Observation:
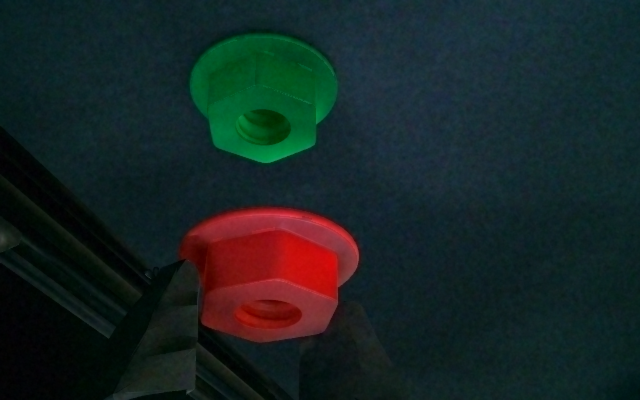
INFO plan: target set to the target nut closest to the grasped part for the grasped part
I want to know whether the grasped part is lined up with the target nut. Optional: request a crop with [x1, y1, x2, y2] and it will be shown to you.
[80, 0, 460, 380]
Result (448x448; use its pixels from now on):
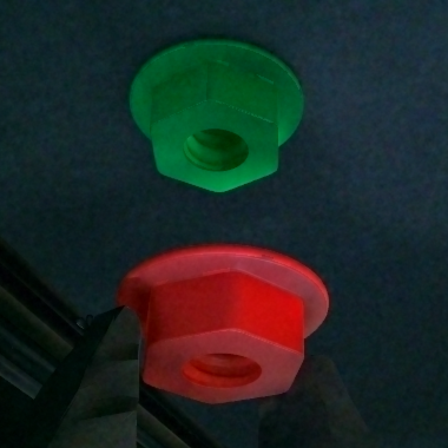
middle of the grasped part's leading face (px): (223,299)
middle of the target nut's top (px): (215,151)
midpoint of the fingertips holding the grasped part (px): (208,338)
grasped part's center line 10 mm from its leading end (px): (222,355)
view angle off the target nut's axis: 49 deg
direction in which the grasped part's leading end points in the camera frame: [-0.02, -0.82, 0.57]
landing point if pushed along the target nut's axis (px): (226,141)
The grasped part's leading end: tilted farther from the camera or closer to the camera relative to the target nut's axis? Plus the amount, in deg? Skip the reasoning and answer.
0 deg
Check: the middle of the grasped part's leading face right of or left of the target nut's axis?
right
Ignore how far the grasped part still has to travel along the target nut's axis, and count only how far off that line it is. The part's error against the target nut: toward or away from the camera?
Toward
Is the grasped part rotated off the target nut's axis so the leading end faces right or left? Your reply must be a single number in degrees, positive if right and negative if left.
0
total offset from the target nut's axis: 3.6 mm
